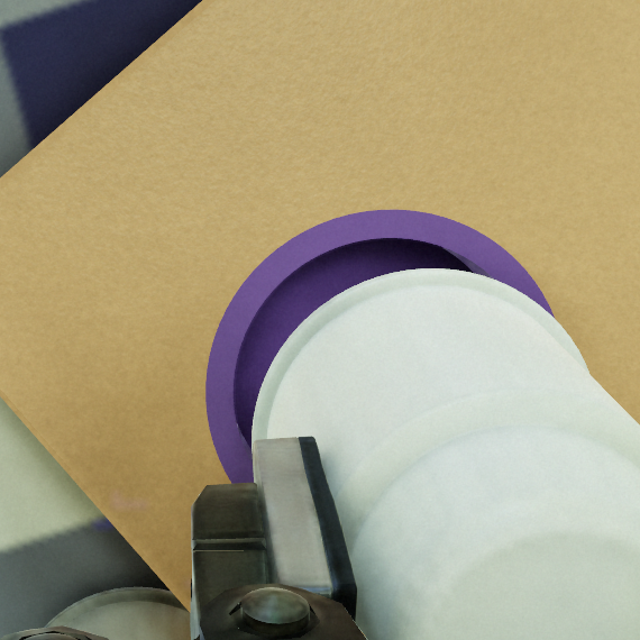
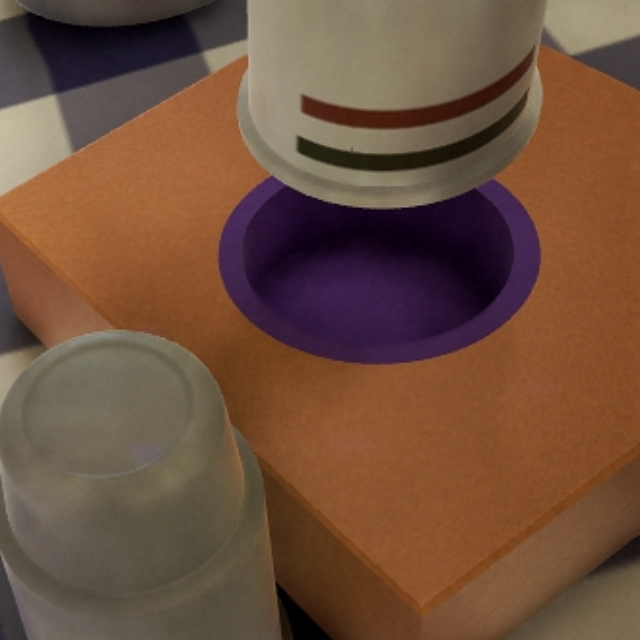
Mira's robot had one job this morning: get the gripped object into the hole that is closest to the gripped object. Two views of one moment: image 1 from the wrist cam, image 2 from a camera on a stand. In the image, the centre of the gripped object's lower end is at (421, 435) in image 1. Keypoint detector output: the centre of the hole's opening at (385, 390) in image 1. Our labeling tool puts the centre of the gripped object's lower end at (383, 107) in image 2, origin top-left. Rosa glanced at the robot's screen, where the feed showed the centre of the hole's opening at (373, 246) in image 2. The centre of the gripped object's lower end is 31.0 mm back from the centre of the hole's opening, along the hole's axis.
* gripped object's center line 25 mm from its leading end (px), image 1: (458, 495)
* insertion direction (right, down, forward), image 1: [0.03, -0.20, 0.98]
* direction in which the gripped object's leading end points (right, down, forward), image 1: [0.02, -0.28, 0.96]
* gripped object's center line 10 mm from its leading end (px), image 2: (387, 56)
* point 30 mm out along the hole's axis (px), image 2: (382, 110)
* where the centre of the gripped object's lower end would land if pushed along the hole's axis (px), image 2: (374, 249)
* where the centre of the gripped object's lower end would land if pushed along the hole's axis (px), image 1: (386, 394)
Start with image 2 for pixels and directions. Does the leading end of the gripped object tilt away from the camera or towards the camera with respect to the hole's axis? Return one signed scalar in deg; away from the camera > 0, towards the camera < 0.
5
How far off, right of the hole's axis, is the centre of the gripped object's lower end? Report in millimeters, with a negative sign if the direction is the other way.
0.2
